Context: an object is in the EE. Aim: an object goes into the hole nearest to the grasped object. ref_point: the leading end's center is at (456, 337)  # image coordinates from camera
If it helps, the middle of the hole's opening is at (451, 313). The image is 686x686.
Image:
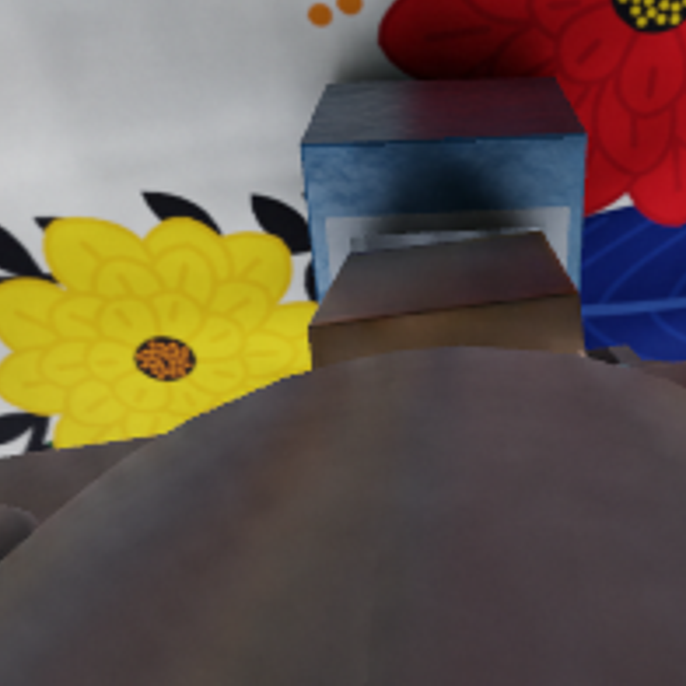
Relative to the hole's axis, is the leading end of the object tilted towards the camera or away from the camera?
Away
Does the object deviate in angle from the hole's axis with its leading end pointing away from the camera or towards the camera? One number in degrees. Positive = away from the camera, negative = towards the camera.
+18
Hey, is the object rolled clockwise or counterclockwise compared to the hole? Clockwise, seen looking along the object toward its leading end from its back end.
Counterclockwise
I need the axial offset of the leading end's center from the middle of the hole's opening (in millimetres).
10.6 mm
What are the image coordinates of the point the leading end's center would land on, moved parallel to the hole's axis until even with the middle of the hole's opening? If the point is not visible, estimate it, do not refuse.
(455, 314)
